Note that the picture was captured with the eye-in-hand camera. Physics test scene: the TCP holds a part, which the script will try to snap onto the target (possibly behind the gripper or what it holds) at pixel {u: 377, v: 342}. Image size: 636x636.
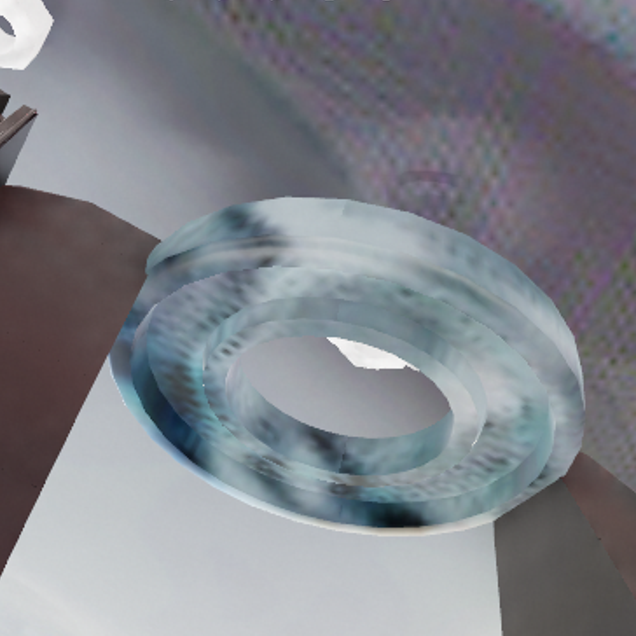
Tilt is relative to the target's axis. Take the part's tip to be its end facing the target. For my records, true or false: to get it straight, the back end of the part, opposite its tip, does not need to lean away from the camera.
True

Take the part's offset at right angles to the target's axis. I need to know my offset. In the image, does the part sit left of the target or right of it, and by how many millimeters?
Left of it, 2.3 mm
